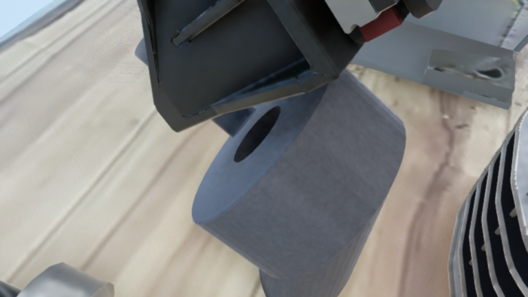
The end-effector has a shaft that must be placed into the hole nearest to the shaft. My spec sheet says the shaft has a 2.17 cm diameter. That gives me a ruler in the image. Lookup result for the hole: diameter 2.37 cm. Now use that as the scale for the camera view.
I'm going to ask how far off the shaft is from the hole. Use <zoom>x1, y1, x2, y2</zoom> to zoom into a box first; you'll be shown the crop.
<zoom>210, 80, 310, 180</zoom>
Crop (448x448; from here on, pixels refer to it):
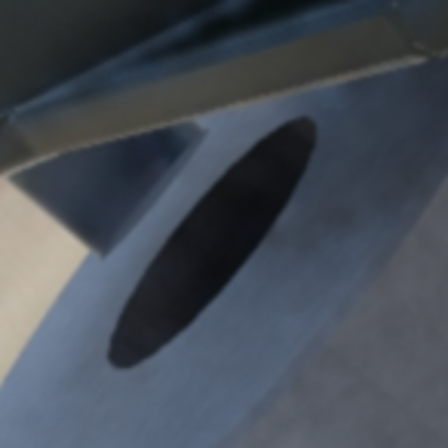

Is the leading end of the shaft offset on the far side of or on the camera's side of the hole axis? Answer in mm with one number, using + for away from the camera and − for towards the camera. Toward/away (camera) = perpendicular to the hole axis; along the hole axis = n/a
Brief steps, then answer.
Leading end at [154, 194], hole at [210, 241]
Gap along the axis ≈ 4.5 mm
Pushed straight in, it lands at [199, 230]
Its miss has a component of 15.8 px away from the camera
Scale that way ≈ 3.06 px/mm
Offset = 15.8 / 3.06 = 5.2 mm
Final answer: 5.2

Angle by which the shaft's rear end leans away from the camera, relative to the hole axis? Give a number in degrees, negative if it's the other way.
16
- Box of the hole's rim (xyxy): [107, 116, 316, 369]
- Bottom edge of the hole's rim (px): [109, 366]
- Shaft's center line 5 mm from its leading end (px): [104, 153]
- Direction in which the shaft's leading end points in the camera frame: [0.77, 0.64, 0.00]
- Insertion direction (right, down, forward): [0.75, 0.60, 0.27]
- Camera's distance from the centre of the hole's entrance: 15.2 cm
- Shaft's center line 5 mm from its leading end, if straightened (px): [104, 153]
